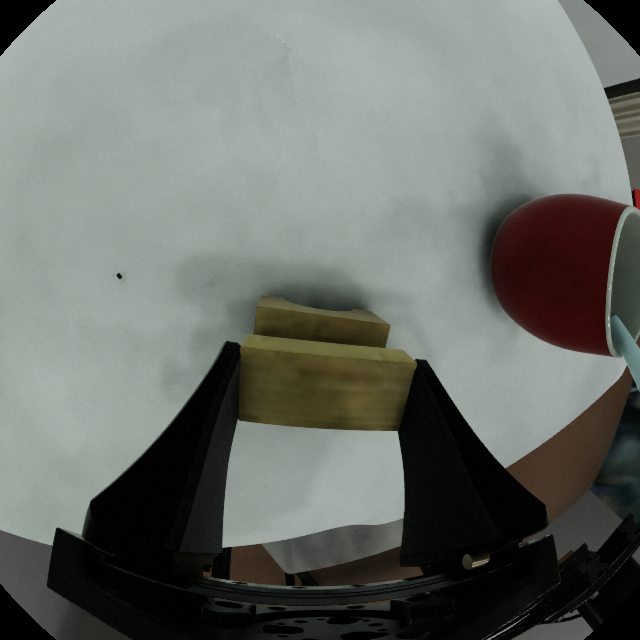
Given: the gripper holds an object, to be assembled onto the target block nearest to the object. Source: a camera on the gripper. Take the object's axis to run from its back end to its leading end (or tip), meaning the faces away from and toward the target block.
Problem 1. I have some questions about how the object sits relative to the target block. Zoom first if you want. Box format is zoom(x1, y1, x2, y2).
zoom(180, 230, 440, 490)
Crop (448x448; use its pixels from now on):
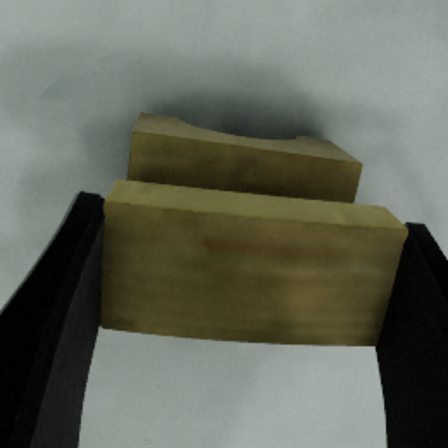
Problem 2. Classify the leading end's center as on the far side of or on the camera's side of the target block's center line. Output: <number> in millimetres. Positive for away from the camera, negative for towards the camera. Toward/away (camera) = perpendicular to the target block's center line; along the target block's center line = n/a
+5.0
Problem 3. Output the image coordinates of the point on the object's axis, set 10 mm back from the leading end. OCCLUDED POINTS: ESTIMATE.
(251, 274)
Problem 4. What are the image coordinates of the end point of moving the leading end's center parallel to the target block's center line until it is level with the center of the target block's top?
(236, 225)
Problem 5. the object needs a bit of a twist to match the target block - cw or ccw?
cw
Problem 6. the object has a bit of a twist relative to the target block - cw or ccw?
ccw
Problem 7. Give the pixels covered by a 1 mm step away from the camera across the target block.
3.7
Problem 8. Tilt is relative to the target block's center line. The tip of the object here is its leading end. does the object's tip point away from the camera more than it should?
yes
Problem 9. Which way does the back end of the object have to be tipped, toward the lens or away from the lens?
Away from the lens
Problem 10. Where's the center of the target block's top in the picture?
(243, 203)
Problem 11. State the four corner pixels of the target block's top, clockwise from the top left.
(131, 129), (365, 162), (339, 264), (118, 242)
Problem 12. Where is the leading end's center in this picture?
(247, 254)
